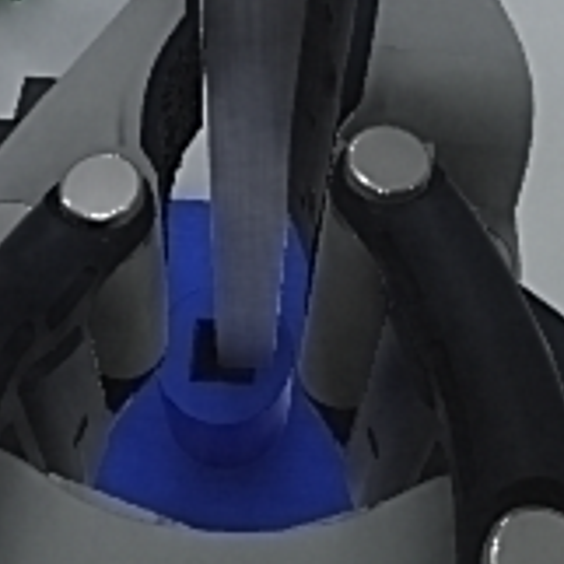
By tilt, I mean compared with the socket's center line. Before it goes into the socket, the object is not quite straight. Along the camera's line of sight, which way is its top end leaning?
Toward the camera
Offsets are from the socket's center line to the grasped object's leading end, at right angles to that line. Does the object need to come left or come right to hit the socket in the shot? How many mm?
Left, 6 mm
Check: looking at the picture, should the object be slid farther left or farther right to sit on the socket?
Farther left
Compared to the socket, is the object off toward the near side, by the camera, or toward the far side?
Toward the far side, 2 mm.
